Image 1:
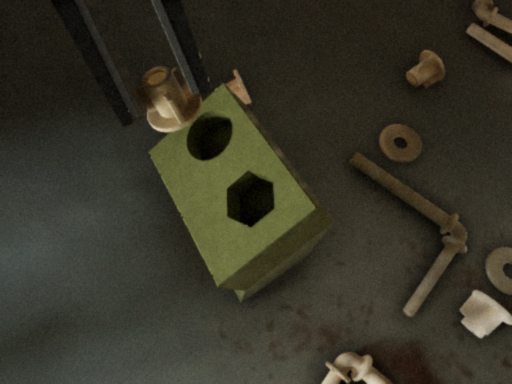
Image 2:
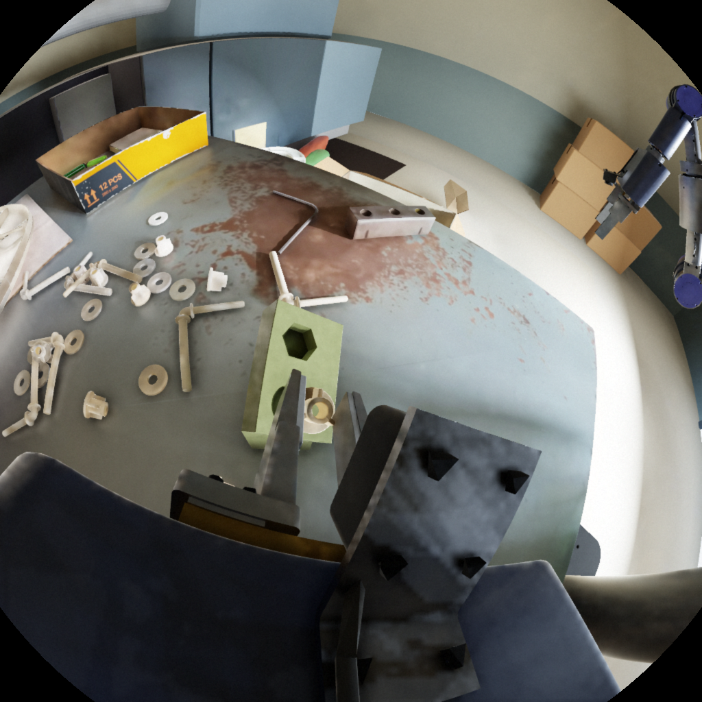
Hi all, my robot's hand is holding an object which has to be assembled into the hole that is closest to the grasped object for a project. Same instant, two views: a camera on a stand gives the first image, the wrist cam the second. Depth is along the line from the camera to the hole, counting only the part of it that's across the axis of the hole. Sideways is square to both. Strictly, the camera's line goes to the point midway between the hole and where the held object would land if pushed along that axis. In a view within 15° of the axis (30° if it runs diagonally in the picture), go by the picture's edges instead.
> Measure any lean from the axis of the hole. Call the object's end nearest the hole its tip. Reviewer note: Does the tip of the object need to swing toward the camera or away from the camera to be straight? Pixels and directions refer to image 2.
The tip needs to swing 19.2° toward the camera.
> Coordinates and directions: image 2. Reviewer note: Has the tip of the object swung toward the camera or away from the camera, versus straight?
The tip has swung 19.2° away from the camera.
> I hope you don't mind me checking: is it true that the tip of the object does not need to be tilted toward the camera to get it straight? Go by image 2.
No
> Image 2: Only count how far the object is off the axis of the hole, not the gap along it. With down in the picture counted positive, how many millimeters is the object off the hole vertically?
3.6 mm
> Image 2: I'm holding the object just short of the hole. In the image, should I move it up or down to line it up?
up
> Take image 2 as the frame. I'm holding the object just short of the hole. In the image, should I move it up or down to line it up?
up
